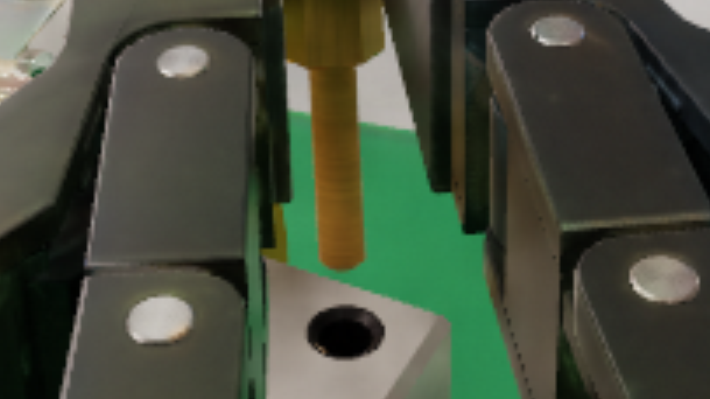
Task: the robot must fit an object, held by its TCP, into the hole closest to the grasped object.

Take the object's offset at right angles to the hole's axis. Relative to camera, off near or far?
Far

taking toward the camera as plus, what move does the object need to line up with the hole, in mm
+9.2 mm

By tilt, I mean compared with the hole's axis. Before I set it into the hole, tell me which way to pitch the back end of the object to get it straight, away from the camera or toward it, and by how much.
Toward the camera by 15°

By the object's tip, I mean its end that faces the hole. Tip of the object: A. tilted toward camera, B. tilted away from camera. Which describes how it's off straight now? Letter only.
A

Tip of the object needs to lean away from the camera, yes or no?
Yes

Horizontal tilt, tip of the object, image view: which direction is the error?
Right

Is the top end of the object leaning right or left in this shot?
Left.

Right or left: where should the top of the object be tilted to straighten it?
right
